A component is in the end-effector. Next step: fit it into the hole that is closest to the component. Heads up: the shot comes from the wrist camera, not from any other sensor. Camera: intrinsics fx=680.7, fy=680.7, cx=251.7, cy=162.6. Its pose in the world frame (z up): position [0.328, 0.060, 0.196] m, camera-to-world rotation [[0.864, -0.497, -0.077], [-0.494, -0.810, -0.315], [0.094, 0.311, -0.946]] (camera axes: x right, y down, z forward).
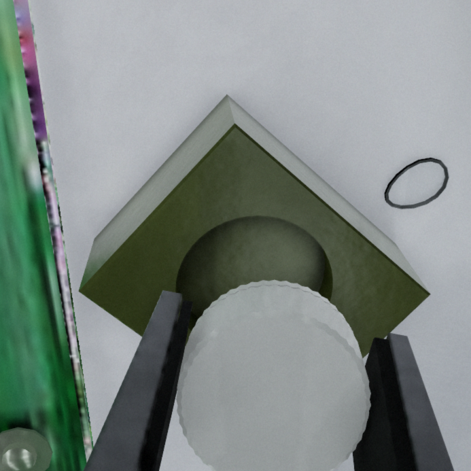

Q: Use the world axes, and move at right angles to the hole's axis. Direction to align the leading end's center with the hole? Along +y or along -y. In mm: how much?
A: 0 mm

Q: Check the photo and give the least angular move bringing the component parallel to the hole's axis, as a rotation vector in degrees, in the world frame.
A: [10, 1, 0]

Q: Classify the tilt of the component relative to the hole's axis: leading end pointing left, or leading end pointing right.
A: Right

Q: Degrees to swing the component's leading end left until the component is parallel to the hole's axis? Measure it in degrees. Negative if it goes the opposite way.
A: 4

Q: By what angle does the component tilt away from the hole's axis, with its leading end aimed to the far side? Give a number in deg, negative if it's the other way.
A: 10

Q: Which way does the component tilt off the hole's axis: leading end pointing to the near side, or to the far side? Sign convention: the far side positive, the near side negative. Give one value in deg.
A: 10

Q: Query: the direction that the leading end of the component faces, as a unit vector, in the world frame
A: [0.01, -0.18, -0.98]
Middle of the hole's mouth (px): (255, 288)
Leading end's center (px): (271, 362)
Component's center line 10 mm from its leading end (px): (272, 383)
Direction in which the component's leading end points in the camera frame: [0.01, -0.16, 0.99]
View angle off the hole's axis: 29°
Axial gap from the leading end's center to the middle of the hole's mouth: 34 mm
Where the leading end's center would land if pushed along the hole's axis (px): (256, 288)
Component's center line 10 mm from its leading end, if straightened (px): (277, 390)
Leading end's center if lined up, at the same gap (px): (269, 362)
